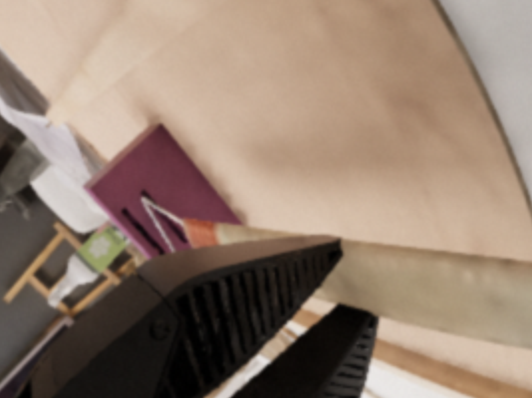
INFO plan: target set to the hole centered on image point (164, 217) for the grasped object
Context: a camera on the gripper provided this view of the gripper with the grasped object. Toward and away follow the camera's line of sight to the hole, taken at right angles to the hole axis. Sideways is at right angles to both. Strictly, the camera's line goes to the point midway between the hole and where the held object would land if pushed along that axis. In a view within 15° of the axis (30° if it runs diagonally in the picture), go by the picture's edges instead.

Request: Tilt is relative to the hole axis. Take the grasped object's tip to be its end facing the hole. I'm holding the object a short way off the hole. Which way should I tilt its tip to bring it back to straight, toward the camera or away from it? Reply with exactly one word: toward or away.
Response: toward

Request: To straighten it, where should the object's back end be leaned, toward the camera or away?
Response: It should be leaned away from the camera.

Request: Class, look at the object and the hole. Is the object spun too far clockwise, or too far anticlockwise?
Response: clockwise

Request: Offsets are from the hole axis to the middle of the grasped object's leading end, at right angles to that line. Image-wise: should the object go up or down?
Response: Up

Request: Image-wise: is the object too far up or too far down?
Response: Too far down

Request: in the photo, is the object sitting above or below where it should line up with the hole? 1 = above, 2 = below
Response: 2

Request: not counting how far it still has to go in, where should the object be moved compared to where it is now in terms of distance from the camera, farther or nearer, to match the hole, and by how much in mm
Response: farther, 3.1 mm

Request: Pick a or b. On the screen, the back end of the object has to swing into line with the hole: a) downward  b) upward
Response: a

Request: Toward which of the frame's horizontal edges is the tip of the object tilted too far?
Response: Toward the bottom edge

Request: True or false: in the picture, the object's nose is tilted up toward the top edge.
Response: False
